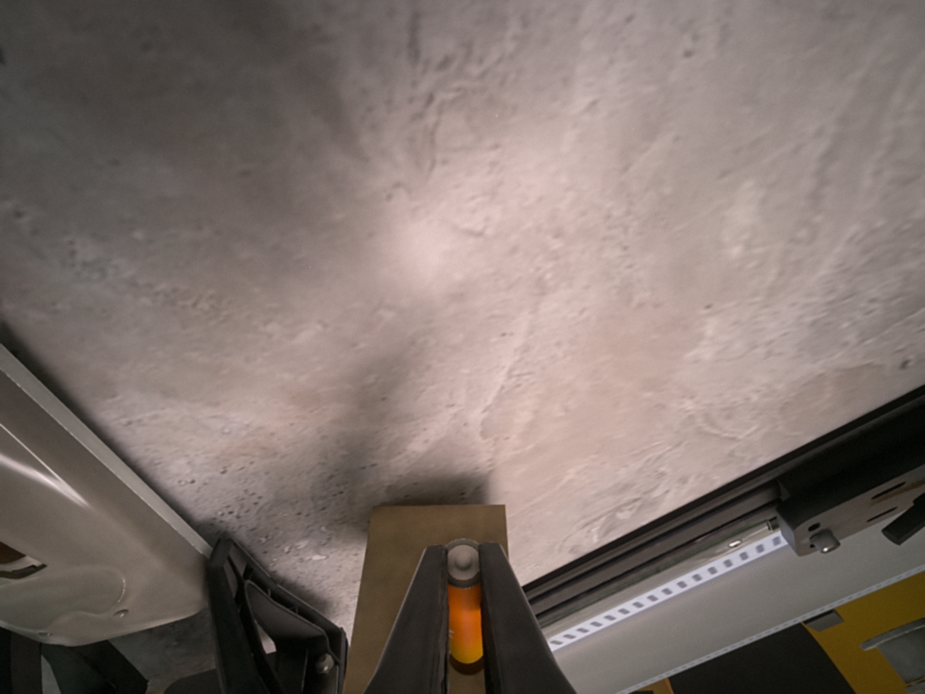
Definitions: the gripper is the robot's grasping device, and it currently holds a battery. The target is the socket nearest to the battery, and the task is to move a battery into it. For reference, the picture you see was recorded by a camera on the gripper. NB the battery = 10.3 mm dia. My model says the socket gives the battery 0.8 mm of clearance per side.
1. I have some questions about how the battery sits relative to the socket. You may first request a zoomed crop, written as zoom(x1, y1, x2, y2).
zoom(390, 564, 520, 694)
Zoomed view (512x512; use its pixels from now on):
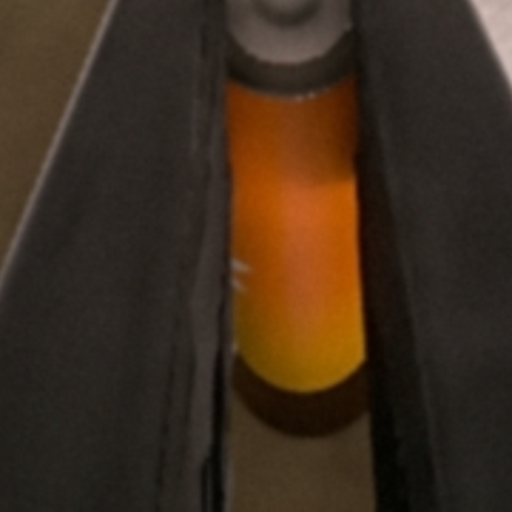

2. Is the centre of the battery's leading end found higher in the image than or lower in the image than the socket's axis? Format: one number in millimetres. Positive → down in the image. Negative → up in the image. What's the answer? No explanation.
-0.5

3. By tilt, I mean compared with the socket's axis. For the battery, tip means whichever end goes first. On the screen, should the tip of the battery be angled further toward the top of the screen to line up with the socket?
Yes

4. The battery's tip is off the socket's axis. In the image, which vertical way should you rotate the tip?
Up

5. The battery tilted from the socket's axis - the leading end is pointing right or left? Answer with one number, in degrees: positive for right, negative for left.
-1

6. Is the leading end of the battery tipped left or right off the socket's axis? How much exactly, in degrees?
1 deg left

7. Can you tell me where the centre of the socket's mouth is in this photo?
(307, 332)

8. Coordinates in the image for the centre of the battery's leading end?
(303, 306)

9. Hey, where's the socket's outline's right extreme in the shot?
(395, 331)

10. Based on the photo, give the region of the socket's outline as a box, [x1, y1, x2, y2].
[221, 234, 395, 438]

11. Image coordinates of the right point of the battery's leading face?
(380, 305)

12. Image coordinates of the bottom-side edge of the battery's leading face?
(304, 396)

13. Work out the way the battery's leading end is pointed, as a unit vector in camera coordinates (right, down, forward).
[0.03, 0.78, 0.62]

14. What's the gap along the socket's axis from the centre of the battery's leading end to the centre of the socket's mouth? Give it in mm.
Hard to tell when looking along the axis: about 0 to 9 mm. A look from the side would settle it.

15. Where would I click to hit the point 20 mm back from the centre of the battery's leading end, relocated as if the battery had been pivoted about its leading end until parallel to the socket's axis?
(293, 207)

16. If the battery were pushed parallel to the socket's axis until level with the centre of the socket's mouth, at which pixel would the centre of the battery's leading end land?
(305, 324)
